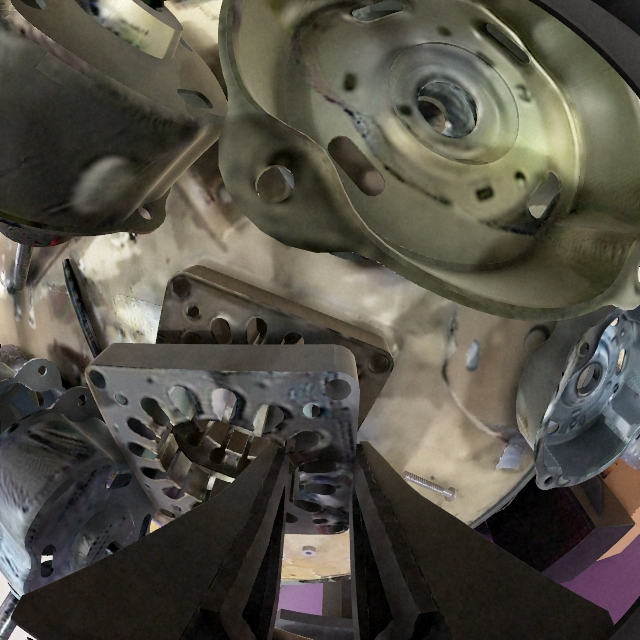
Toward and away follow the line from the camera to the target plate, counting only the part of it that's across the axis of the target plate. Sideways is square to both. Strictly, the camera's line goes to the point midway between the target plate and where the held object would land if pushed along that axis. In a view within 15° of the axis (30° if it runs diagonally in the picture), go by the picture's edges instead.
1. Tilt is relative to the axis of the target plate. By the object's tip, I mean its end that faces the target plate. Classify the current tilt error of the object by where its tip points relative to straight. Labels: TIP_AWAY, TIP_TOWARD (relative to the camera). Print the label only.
TIP_TOWARD
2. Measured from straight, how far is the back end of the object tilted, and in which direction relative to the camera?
5°, away from the camera
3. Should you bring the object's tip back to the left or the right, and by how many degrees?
The right, 4°
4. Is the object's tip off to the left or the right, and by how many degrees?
The left, 4°
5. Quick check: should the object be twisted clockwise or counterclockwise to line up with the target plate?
clockwise
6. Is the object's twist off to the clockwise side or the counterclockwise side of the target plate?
counterclockwise
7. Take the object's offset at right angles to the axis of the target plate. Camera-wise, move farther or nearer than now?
Nearer
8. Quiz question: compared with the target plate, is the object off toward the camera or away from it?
Away from it
